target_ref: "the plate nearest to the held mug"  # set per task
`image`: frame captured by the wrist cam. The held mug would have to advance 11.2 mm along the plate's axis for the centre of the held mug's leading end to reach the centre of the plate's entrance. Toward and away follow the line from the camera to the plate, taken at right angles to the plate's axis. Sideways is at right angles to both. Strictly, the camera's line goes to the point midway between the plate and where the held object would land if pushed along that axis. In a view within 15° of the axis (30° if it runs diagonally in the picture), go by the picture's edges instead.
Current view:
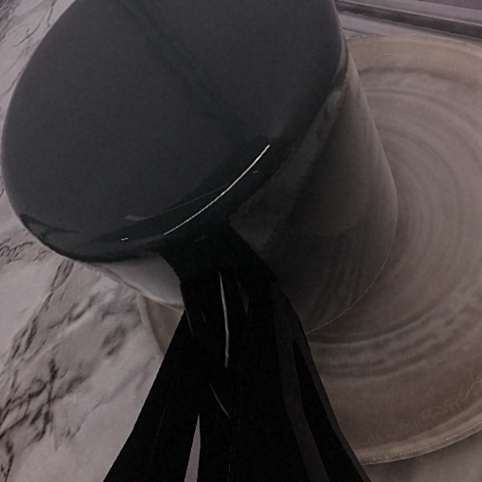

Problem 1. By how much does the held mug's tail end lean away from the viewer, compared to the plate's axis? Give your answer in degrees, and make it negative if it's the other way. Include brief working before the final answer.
If it were straight, the held mug would be seen about 35° from end-on
It's seen about 31° from end-on
Its tail end leans 35 - 31 = 4° toward the viewer, so its leading end points away from the viewer
So: -4

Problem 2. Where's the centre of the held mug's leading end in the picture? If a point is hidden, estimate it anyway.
[270, 218]

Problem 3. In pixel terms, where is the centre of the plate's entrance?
[322, 210]

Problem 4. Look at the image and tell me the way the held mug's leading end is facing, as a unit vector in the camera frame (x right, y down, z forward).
[0.40, 0.34, 0.85]

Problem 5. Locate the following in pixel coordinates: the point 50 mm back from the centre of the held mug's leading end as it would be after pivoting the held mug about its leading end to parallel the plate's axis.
[210, 147]

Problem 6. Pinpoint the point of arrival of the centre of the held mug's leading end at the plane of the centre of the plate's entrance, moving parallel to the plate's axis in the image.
[280, 230]
